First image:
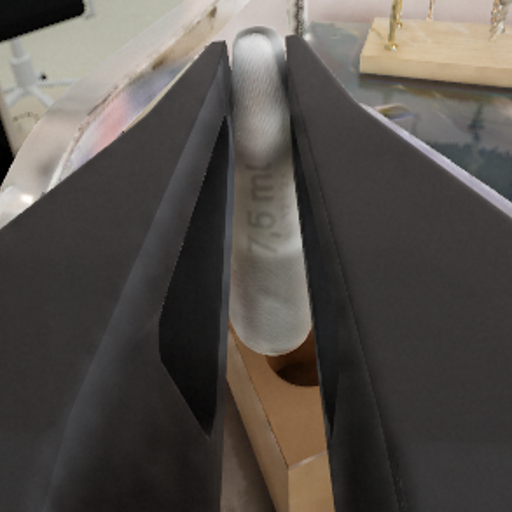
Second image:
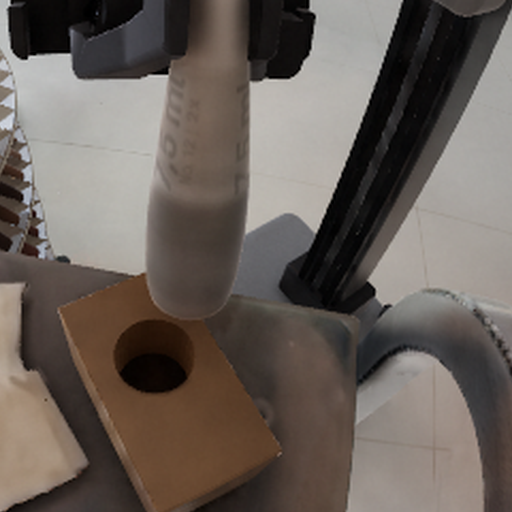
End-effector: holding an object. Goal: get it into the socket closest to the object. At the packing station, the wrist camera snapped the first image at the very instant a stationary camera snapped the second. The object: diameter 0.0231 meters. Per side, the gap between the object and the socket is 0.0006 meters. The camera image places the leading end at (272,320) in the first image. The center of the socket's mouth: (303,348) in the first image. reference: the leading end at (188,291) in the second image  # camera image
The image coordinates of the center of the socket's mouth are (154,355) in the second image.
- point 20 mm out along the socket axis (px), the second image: (156,323)
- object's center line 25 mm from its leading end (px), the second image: (196,222)
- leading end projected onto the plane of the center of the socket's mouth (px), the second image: (182,330)
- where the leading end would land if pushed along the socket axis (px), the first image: (274,371)

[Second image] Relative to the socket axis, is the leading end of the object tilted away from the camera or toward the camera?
toward

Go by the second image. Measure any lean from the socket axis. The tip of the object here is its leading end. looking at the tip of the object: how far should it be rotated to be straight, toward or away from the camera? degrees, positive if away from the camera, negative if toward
+7°

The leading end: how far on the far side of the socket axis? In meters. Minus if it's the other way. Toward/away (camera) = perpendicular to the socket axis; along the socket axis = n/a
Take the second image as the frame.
+0.009

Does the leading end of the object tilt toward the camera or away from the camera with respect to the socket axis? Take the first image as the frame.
away

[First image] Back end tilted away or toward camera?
toward
